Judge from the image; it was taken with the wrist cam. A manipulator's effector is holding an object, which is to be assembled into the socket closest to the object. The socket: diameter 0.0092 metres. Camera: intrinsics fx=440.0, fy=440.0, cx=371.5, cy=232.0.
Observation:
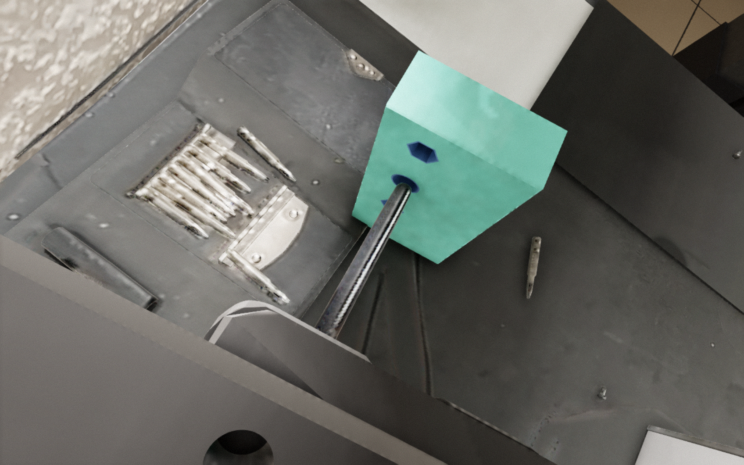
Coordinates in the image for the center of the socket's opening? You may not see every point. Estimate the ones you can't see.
(405,183)

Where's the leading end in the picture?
(406,184)

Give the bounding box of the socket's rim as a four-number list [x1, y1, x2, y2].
[392, 175, 417, 192]

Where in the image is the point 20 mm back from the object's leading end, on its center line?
(377,237)

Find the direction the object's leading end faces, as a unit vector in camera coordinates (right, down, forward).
[0.47, -0.85, 0.25]

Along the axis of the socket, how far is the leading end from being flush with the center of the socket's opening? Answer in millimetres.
1.8 mm

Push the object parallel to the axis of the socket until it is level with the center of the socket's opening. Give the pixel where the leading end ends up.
(409,179)

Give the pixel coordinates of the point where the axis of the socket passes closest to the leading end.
(402,188)

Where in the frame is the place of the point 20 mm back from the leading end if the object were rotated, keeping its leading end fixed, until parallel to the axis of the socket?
(378,237)

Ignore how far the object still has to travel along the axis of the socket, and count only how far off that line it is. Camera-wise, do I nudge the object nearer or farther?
farther

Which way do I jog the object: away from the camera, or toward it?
away

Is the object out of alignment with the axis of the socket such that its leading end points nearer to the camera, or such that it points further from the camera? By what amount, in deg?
4° nearer

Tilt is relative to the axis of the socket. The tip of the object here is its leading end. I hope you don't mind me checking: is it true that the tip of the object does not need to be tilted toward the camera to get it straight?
Yes

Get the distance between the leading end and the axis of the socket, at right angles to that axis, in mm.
4.2

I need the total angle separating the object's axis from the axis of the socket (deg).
4
